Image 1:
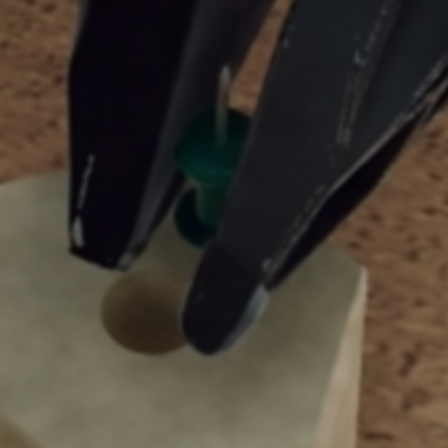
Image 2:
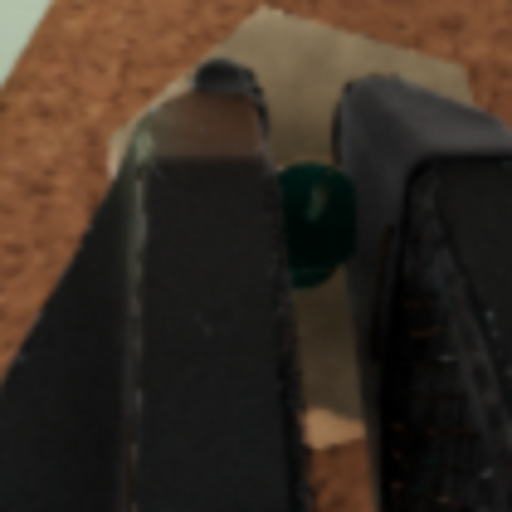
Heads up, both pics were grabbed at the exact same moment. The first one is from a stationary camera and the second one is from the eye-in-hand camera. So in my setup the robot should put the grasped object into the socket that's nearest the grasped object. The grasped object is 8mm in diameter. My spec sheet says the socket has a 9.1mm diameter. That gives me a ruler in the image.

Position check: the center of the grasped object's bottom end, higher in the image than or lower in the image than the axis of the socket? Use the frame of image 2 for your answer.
Lower
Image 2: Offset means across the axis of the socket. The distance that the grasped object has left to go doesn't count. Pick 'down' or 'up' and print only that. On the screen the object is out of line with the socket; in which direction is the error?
down
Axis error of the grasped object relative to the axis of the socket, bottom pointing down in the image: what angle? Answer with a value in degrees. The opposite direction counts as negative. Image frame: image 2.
1
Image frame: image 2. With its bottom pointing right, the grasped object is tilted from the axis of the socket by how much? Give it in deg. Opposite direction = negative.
2
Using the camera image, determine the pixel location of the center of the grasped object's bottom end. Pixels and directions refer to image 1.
x=213, y=224
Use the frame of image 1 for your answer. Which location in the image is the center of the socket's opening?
x=152, y=312
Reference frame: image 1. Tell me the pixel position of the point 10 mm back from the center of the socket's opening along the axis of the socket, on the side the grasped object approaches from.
x=153, y=246
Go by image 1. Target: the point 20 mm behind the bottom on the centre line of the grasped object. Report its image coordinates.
x=223, y=92
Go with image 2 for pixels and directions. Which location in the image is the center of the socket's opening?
x=316, y=203
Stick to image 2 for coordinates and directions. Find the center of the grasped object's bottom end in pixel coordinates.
x=297, y=249
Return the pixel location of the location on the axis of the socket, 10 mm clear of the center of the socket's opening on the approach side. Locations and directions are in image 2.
x=333, y=176
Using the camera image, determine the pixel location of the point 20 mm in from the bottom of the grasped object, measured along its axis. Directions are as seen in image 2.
x=323, y=189
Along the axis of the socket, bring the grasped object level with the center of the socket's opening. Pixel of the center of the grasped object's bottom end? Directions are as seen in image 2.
x=285, y=266
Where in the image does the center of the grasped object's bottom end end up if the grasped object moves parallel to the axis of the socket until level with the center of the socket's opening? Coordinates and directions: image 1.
x=211, y=278
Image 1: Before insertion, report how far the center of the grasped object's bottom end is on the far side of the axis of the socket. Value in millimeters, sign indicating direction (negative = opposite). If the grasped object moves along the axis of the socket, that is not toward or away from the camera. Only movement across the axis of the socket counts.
3.8
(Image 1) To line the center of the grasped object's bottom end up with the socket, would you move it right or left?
Left
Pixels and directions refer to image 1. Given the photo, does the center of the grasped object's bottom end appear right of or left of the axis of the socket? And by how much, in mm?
Right, 5.1 mm
